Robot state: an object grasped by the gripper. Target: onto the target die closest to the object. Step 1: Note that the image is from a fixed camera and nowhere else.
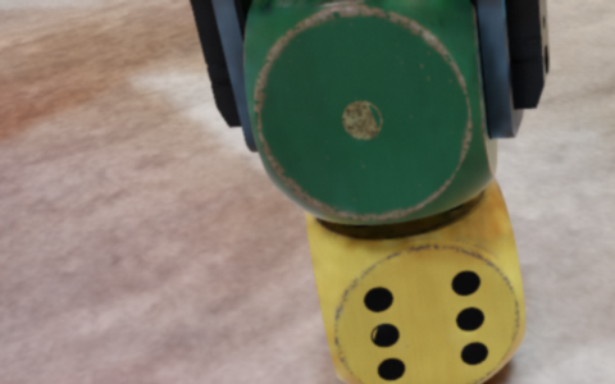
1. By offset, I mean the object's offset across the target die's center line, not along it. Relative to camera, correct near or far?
Far
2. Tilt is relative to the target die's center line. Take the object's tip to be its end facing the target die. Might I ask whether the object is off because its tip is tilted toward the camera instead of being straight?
Yes
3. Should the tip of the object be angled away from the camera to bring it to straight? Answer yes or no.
yes
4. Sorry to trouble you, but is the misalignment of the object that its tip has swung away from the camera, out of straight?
No
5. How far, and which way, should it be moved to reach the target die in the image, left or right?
1.0 mm right
